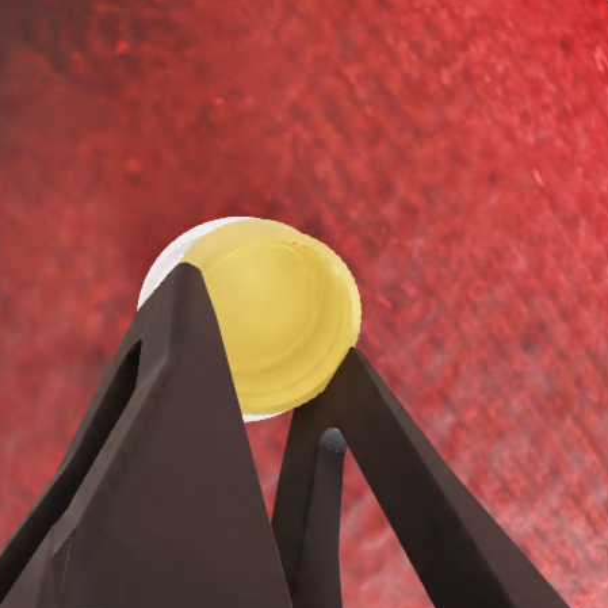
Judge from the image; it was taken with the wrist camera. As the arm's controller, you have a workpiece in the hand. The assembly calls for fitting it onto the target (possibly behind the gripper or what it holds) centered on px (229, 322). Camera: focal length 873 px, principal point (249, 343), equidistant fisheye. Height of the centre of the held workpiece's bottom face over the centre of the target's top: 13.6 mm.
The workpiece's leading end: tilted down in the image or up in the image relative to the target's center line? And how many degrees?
up, 14°
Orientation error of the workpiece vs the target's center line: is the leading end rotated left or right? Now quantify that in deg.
left, 13°
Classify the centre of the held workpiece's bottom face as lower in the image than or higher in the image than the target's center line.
higher
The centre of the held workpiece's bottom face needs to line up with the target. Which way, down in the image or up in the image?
down
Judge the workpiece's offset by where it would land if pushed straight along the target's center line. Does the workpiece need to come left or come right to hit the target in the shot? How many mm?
Left, 3.1 mm
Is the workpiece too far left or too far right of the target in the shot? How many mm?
Right, 3.1 mm
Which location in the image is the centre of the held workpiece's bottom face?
(248, 300)
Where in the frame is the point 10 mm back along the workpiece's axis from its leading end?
(264, 320)
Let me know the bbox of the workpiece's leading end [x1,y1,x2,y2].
[163, 217, 328, 378]
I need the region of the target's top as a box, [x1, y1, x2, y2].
[139, 230, 320, 411]
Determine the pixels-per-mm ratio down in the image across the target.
5.2
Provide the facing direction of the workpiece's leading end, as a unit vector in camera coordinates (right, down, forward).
[-0.26, -0.37, 0.89]
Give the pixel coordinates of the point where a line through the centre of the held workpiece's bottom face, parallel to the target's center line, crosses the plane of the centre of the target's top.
(246, 293)
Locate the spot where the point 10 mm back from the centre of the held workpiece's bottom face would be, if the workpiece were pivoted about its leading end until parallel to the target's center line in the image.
(250, 306)
